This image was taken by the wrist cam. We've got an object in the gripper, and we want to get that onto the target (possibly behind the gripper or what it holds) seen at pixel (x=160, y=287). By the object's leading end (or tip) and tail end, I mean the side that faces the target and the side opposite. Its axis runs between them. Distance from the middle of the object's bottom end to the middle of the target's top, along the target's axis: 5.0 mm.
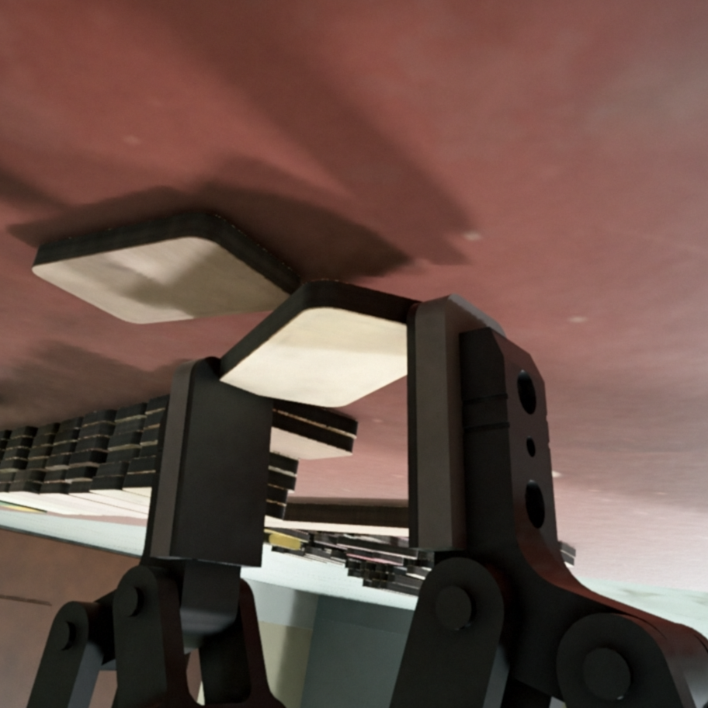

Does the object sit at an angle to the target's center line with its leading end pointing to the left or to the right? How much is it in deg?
left, 7°
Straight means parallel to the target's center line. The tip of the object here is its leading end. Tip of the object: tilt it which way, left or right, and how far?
7° to the right
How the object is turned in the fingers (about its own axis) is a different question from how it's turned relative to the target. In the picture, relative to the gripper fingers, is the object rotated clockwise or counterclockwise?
It's rotated counterclockwise.
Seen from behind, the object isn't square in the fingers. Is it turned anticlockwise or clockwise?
anticlockwise
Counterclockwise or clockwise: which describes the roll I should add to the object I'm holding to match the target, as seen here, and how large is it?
Clockwise, 30°.
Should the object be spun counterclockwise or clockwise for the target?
Clockwise
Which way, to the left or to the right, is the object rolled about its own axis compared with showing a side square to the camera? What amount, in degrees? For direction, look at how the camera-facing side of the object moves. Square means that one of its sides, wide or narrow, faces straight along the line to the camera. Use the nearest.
right, 25°
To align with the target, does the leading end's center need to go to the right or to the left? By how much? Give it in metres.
left, 0.032 m
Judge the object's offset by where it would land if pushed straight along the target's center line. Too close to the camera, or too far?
Too close.
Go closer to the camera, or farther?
Farther.
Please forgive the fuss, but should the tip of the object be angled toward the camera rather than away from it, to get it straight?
Yes
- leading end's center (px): (329, 341)
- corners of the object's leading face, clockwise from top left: (213, 363), (313, 273), (472, 313), (339, 387)
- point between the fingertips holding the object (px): (329, 370)
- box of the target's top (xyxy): [20, 233, 308, 325]
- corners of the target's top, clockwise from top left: (20, 267), (202, 233), (308, 308), (131, 325)
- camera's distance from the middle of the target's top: 14.5 cm
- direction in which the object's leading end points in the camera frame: [0.05, -0.92, 0.39]
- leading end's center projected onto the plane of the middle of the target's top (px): (333, 315)
